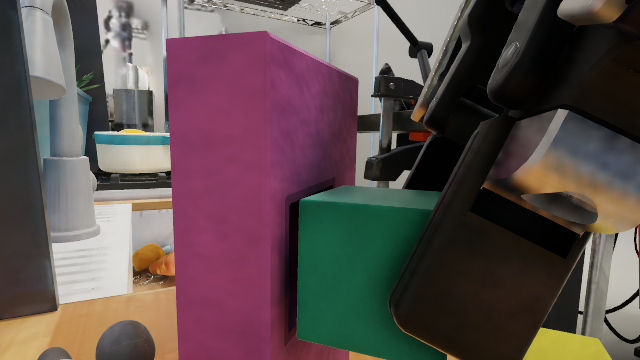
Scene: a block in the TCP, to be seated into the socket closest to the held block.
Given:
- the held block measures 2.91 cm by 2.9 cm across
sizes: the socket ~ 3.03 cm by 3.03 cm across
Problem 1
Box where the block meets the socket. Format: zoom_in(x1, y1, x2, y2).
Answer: zoom_in(170, 90, 440, 360)
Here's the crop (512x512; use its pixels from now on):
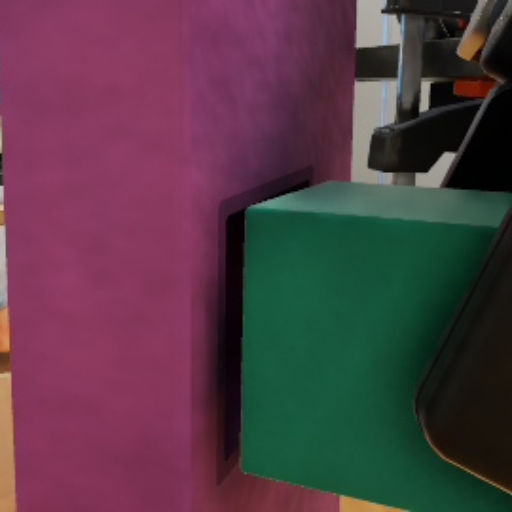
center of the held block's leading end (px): [288, 306]
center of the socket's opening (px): [272, 303]
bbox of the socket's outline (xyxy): [224, 178, 309, 463]
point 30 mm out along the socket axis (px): [500, 336]
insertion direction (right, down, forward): [-0.94, -0.07, 0.34]
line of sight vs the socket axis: 70 degrees
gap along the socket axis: 4.8 mm
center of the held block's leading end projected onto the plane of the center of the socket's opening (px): [253, 301]
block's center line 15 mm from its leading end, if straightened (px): [408, 323]

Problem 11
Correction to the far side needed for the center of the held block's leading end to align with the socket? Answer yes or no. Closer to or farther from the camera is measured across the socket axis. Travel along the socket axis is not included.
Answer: yes

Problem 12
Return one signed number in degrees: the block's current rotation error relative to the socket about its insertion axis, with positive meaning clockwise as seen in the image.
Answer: 3

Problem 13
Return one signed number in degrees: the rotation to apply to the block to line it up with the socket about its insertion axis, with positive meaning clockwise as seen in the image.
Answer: -3

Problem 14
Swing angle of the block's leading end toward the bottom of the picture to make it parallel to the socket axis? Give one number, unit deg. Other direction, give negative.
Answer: 0

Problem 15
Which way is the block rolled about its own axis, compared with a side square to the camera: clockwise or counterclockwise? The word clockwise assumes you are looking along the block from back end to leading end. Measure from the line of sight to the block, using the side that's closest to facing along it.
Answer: counterclockwise
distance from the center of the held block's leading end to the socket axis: 7.3 mm
